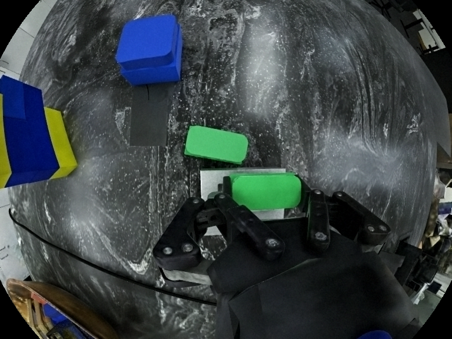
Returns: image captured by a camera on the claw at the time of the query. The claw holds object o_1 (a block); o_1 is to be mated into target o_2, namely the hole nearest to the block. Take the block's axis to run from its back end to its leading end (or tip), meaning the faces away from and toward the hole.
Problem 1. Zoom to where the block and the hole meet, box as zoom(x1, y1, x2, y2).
zoom(200, 130, 330, 260)
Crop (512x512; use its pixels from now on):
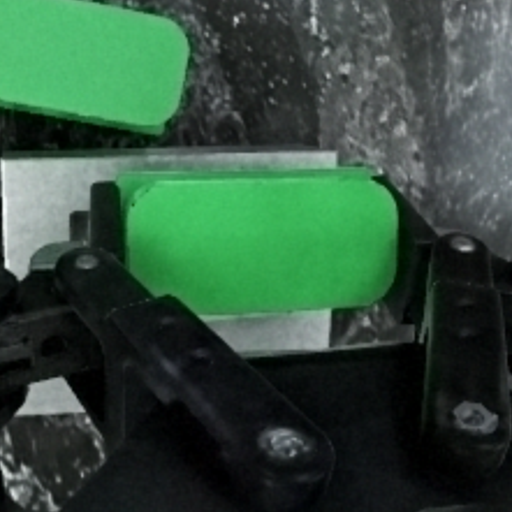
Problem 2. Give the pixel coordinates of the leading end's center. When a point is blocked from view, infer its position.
(235, 229)
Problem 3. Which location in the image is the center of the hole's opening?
(189, 265)
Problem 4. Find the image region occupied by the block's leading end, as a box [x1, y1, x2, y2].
[115, 167, 347, 290]
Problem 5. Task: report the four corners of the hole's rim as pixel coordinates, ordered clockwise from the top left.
(69, 211), (299, 201), (295, 312), (72, 330)
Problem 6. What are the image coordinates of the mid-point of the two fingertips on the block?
(238, 204)
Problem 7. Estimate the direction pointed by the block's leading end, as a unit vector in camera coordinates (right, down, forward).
[0.02, 0.00, 1.00]
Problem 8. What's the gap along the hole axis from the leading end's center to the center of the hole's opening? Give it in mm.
7 mm
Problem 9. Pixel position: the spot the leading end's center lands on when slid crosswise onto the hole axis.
(196, 272)
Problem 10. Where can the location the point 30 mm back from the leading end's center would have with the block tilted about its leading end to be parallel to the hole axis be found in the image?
(278, 253)
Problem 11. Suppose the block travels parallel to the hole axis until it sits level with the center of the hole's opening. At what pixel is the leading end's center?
(227, 224)
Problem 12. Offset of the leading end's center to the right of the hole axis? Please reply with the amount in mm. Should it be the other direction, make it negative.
11
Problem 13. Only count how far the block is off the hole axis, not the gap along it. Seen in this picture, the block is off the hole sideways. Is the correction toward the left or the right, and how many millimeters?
Toward the left, 11 mm
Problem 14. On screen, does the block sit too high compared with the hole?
Yes
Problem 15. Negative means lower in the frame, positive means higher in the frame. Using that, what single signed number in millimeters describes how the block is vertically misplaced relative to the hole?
+11 mm
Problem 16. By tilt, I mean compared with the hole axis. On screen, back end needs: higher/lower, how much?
Lower, 5°
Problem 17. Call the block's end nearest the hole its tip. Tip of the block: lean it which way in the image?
Left
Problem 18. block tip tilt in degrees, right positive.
8
